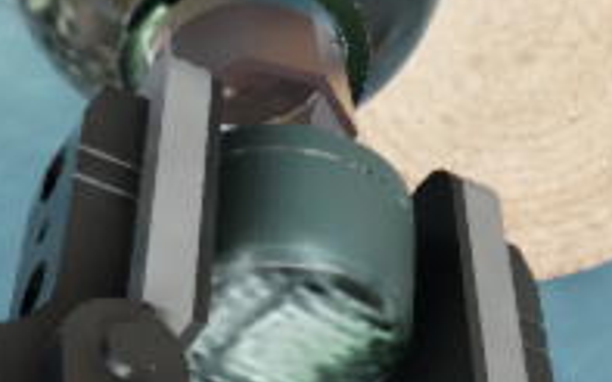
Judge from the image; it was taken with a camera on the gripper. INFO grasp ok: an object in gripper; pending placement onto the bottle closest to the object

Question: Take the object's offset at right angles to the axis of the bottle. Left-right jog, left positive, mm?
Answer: 2 mm

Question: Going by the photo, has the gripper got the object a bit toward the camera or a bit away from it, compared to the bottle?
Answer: A bit away from the camera, 4 mm.

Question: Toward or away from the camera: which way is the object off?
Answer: Away from the camera

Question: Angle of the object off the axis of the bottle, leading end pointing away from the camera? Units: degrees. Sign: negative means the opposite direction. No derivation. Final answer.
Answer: -12.3

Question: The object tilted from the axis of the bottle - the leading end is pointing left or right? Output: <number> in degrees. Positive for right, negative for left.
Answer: 9.7

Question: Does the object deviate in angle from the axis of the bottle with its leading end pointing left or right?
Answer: right
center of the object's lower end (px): (285, 207)
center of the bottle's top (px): (255, 144)
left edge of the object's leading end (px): (159, 207)
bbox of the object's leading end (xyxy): [158, 121, 413, 282]
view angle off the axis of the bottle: 35.7 deg
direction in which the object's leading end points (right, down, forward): [0.06, -0.75, 0.66]
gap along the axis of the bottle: 8 mm
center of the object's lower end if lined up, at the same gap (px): (260, 184)
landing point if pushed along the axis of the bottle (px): (280, 167)
